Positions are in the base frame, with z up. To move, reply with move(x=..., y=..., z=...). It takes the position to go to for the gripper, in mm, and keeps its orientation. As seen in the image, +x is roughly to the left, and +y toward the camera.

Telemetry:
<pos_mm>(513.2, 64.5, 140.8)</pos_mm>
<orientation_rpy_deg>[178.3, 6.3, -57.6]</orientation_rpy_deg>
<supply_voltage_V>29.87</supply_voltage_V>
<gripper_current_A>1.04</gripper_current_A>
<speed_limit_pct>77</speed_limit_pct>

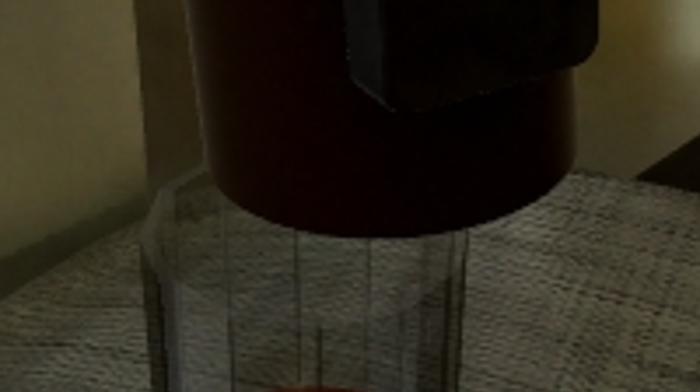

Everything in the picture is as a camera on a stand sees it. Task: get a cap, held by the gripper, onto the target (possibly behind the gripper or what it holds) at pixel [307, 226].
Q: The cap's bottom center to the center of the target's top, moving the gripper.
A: move(x=520.8, y=74.6, z=136.8)
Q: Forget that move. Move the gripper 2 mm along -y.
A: move(x=513.2, y=62.5, z=140.8)
